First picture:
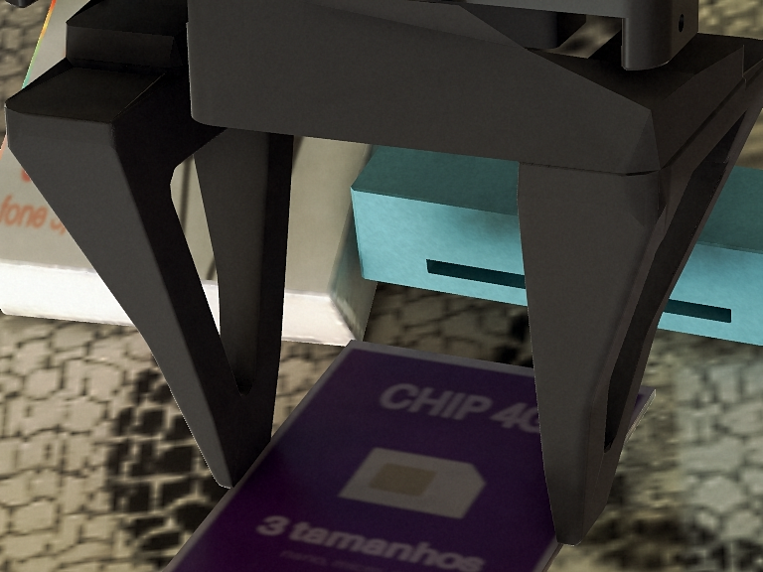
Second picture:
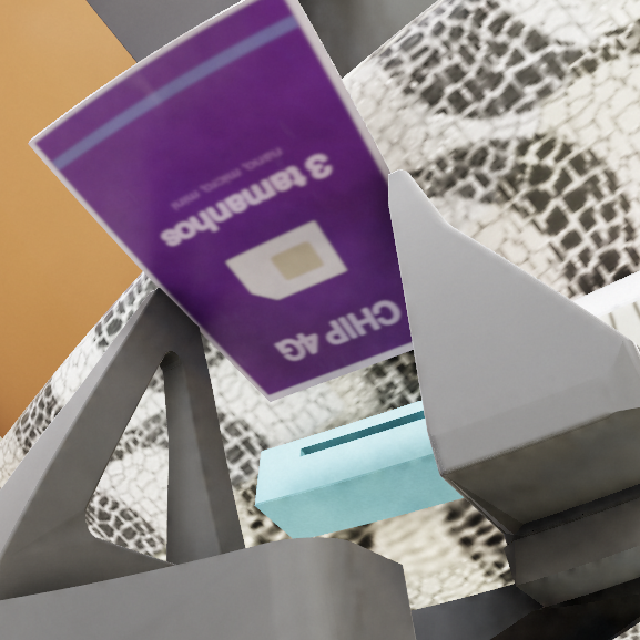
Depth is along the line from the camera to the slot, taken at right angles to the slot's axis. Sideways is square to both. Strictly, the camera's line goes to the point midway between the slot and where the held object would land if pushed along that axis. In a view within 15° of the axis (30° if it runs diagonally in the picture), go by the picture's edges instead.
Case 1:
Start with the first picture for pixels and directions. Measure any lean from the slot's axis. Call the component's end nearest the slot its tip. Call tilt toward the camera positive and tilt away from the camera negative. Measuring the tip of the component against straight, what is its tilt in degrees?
-6°
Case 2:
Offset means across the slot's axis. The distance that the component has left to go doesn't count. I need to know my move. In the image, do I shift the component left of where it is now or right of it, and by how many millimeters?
Right of it, 4.6 mm
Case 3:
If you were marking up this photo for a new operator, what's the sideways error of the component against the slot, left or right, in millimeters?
Left, 4.6 mm
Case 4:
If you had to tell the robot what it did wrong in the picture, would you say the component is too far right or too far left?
I'd say it's too far left.
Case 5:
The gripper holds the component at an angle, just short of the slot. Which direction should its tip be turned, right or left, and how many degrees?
Left, 3 degrees
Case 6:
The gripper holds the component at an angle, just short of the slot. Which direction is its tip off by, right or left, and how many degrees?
Right, 3 degrees
